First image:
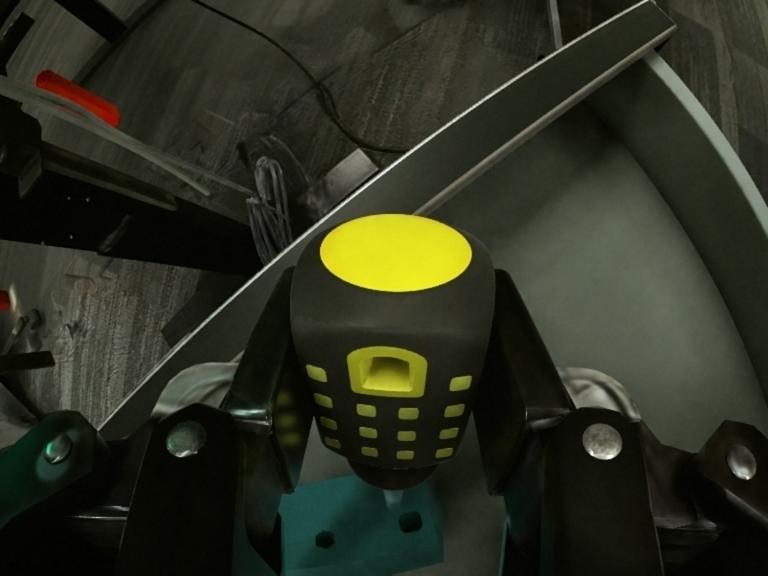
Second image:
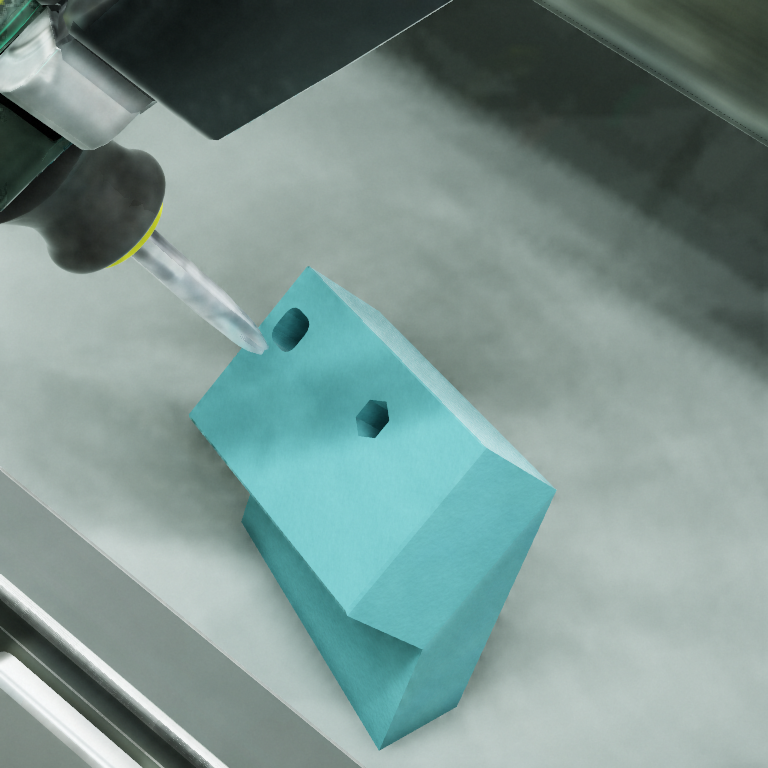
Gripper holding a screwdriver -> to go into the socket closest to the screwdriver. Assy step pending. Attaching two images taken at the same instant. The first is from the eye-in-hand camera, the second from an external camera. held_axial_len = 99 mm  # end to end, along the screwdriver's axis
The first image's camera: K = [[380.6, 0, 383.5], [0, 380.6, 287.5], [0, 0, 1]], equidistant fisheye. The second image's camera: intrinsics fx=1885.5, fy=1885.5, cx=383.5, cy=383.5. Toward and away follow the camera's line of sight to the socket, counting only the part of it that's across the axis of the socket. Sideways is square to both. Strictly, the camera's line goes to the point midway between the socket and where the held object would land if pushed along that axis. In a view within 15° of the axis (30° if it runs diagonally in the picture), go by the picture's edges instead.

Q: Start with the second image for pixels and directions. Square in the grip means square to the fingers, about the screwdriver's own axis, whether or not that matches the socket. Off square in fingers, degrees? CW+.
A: -5°
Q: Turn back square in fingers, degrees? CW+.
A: +5°
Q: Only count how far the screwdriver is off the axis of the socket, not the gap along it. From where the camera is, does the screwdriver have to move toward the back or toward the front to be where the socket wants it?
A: back
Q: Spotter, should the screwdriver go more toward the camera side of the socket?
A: No
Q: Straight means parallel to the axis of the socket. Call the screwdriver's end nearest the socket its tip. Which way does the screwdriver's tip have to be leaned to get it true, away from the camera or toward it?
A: Away
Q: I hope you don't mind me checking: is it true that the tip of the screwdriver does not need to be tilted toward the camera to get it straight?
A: Yes
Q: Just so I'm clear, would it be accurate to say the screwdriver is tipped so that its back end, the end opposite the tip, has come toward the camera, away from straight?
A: No
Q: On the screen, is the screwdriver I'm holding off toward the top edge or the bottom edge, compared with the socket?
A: bottom
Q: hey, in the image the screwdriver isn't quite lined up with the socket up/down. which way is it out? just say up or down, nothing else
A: down
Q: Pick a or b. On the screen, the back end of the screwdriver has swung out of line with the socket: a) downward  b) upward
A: b
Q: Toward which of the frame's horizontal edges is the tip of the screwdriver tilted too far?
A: Toward the bottom edge
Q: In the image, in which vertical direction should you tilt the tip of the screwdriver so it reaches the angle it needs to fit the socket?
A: Up
